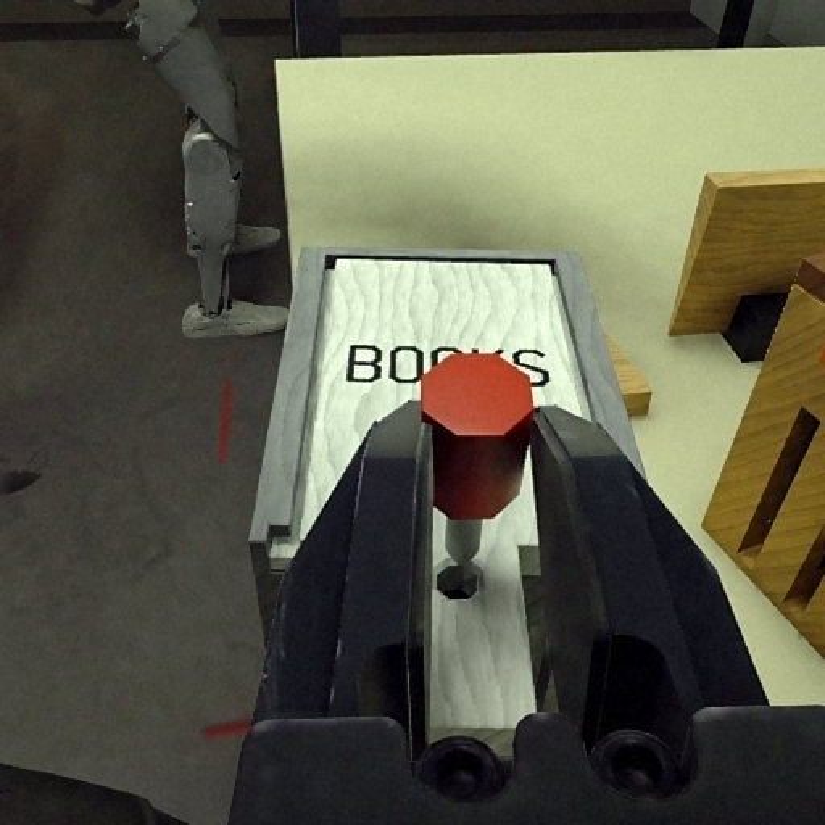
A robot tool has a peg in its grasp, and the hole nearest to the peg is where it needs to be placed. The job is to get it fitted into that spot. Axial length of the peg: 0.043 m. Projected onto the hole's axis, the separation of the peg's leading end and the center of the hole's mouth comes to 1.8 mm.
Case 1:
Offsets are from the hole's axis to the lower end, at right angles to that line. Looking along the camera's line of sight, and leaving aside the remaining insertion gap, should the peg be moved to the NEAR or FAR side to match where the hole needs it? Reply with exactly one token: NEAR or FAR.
NEAR
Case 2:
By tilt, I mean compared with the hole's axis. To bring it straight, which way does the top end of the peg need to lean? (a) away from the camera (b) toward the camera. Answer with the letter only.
a
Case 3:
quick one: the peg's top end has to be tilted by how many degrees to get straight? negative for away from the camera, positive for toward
-8.5°
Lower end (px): [461, 556]
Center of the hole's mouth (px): [457, 578]
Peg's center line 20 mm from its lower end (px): [467, 490]
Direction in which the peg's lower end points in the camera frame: [-0.01, 0.65, 0.76]
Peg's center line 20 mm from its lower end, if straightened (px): [469, 476]
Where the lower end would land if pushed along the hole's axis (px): [460, 563]
